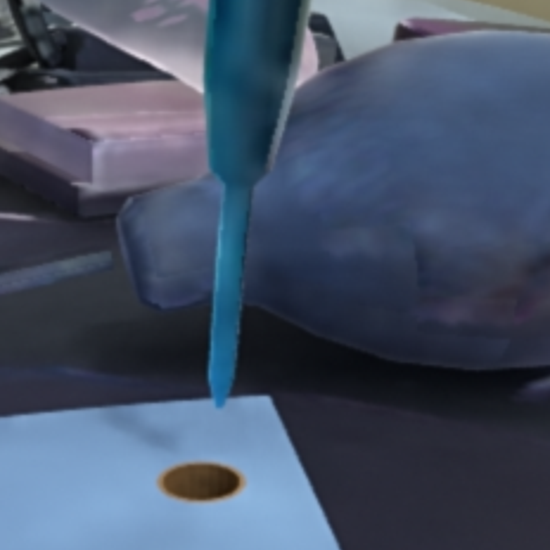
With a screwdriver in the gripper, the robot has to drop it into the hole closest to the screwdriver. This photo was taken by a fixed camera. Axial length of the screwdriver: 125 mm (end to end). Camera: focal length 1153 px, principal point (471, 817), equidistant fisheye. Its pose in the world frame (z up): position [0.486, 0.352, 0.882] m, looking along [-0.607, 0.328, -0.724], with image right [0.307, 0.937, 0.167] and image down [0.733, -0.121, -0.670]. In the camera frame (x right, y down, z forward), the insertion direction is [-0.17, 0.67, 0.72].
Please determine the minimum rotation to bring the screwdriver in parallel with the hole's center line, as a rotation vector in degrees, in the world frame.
[0, -6, 0]
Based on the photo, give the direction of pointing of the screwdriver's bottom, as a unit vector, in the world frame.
[-0.11, 0.01, -0.99]
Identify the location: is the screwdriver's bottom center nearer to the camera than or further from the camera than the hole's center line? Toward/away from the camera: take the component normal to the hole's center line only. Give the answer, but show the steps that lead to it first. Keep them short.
Bottom at (219, 406), hole at (201, 481)
Gap along the axis ≈ 5.4 mm
Pushed straight in, it lands at (216, 469)
Its miss has a component of 12.4 px further from the camera
Scale that way ≈ 6.87 px/mm
Offset = 12.4 / 6.87 = 1.8 mm
Answer: further
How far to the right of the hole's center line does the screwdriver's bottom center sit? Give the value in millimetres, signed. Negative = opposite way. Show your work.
Bottom at (219, 406), hole at (201, 481)
Gap along the axis ≈ 5.4 mm
Pushed straight in, it lands at (216, 469)
Its miss has a component of 14.6 px to the right
Scale that way ≈ 13.37 px/mm
Offset = 14.6 / 13.37 = 1.1 mm
Answer: +1.1
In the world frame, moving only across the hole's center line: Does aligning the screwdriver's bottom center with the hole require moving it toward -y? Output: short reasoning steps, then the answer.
Move to the right ≈ -1.1 mm, along [0.15, 0.99, 0.00]
Move further from the camera ≈ -1.8 mm, along [-0.99, 0.15, 0.00]
y: -1.1 × 0.99 + -1.8 × 0.15 = -1.4 mm
Answer: yes
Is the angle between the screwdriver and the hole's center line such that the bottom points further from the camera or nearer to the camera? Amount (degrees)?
6° further
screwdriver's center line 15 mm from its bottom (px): (234, 220)
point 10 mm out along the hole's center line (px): (206, 360)
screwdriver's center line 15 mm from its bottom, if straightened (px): (232, 211)
